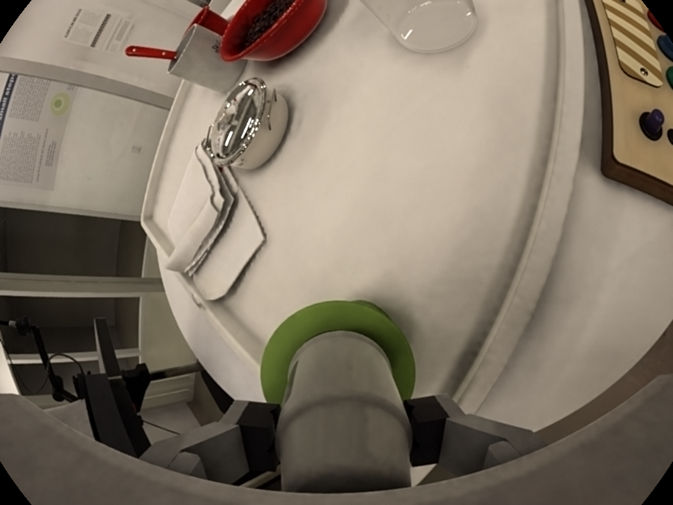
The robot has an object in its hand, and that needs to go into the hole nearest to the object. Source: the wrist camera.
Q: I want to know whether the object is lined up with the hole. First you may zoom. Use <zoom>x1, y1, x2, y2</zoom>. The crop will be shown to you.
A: <zoom>230, 215, 520, 505</zoom>
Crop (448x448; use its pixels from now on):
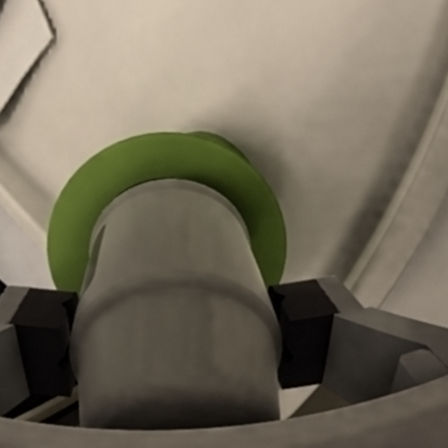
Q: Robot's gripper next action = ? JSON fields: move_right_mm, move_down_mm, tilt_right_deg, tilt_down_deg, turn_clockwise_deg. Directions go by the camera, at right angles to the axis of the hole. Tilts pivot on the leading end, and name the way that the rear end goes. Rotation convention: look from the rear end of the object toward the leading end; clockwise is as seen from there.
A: {"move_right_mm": -0.8, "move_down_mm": 1.4, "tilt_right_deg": -1, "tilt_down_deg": -12, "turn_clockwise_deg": 0}
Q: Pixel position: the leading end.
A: [170, 253]
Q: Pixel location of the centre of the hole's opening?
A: [167, 252]
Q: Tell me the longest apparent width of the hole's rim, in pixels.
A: 152
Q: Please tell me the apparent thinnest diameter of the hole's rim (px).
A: 143
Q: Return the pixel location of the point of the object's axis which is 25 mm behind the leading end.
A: [172, 296]
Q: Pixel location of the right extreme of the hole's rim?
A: [243, 250]
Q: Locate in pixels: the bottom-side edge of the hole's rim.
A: [167, 321]
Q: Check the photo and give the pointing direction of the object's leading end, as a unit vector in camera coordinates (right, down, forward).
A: [-0.01, 0.03, 1.00]
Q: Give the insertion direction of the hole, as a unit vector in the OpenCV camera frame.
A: [0.00, 0.23, 0.97]
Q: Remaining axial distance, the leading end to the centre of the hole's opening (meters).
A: Hard to tell when looking along the axis: about 0.0050 to 0.0190 m. A look from the side would help.
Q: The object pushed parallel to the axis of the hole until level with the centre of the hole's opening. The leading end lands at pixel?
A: [169, 248]
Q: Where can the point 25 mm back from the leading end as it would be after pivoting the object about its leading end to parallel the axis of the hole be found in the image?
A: [171, 276]
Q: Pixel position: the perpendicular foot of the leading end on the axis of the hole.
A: [167, 257]
